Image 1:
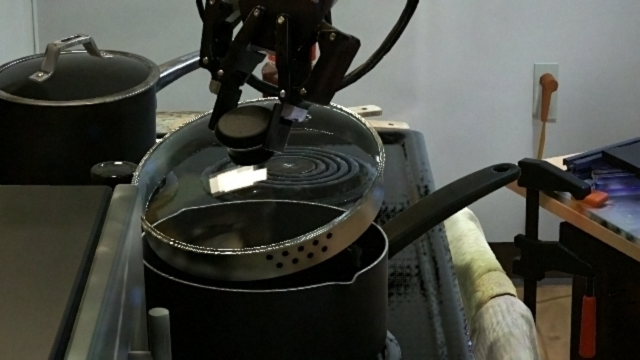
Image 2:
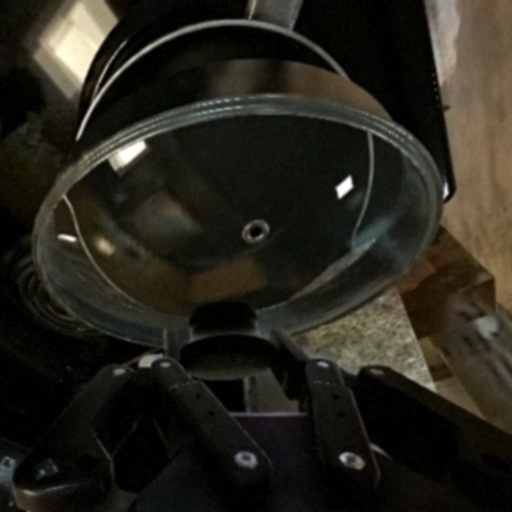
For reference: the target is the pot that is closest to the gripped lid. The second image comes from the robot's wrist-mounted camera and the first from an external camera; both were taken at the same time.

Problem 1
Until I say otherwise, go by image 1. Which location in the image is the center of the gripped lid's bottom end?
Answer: x=263, y=201

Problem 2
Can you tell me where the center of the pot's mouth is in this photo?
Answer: x=262, y=243

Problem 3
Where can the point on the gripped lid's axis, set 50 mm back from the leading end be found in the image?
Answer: x=252, y=151

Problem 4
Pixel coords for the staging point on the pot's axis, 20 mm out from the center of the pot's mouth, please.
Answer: x=262, y=220

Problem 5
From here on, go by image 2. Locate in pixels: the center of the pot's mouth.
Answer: x=212, y=220

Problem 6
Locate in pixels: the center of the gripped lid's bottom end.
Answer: x=215, y=247

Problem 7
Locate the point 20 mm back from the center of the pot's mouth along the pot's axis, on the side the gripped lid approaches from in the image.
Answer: x=213, y=234

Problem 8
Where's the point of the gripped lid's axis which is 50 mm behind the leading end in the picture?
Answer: x=222, y=317

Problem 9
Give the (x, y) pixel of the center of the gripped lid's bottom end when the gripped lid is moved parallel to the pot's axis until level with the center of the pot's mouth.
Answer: x=213, y=220

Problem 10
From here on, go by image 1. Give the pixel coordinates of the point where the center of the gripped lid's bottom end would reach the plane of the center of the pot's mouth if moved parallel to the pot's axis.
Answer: x=263, y=243

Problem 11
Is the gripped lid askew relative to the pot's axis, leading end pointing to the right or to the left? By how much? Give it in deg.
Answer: right, 9.2°

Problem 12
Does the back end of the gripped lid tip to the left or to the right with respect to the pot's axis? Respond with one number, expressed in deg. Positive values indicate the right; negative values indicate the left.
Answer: -9.2

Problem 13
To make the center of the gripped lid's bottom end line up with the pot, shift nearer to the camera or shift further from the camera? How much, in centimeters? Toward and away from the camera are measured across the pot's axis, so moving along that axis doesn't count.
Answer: further, 0.04 cm

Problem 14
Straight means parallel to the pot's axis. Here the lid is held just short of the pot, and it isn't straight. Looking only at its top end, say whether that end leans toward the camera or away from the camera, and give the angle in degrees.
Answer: Toward the camera, 17.1°

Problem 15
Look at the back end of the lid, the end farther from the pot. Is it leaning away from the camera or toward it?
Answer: Toward it
